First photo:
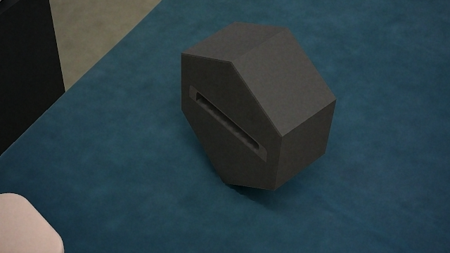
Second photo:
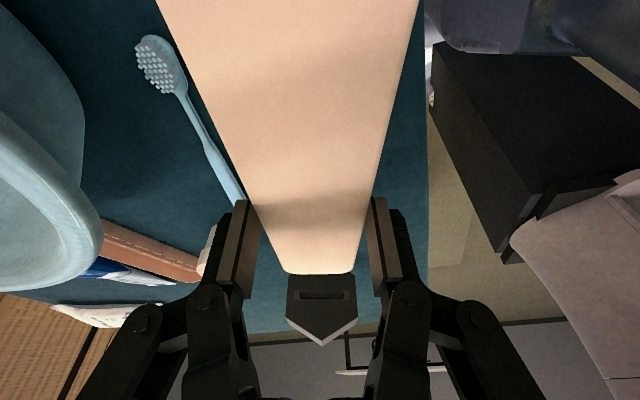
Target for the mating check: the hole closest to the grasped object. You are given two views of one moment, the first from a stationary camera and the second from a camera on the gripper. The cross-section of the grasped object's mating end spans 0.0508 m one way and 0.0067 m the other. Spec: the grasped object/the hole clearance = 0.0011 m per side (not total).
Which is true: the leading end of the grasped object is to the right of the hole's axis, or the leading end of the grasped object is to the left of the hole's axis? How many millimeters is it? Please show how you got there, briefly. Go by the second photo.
Leading end at [318, 270], hole at [321, 295]
Gap along the axis ≈ 120.2 mm
Pushed straight in, it lands at [321, 310]
Its miss has a component of 0.2 px right
Scale that way ≈ 0.87 px/mm
Offset = 0.2 / 0.87 = 0.2 mm
Answer: right, 0.2 mm
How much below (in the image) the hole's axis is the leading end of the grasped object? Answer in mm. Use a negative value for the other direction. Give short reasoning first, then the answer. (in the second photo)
Leading end at [318, 270], hole at [321, 295]
Gap along the axis ≈ 120.2 mm
Pushed straight in, it lands at [321, 310]
Its miss has a component of 15.1 px toward the bottom of the picture
Scale that way ≈ 0.9 px/mm
Offset = 15.1 / 0.9 = 16.8 mm
Answer: 16.8
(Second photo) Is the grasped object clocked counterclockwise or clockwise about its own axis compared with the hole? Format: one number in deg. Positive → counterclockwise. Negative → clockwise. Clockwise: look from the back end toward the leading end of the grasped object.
1
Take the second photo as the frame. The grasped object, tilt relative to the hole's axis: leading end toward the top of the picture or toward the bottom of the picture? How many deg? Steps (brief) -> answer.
Leading end at [318, 270]
50 mm back along its center line: [315, 244]
If it were straight, that would be at [316, 239]
The difference has a component of 4.9 px toward the bottom of the picture
At about 1.5 px/mm, that's 4.9 / 1.5 = 3.3 mm
Its back end leans asin(3.3 / 50) = 4° that way, so its leading end points toward the top of the picture
Answer: up, 4°
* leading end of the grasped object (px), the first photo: [43, 219]
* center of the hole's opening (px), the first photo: [226, 122]
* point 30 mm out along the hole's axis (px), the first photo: [186, 148]
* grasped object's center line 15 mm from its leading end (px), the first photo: [16, 235]
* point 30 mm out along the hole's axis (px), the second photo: [320, 287]
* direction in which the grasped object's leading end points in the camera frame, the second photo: [0.03, 0.54, 0.84]
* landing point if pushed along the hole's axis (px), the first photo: [227, 101]
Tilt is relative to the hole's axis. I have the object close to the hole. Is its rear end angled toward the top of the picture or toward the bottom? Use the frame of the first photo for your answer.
Top
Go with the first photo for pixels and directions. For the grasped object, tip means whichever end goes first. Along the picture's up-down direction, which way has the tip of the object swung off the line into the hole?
Downward
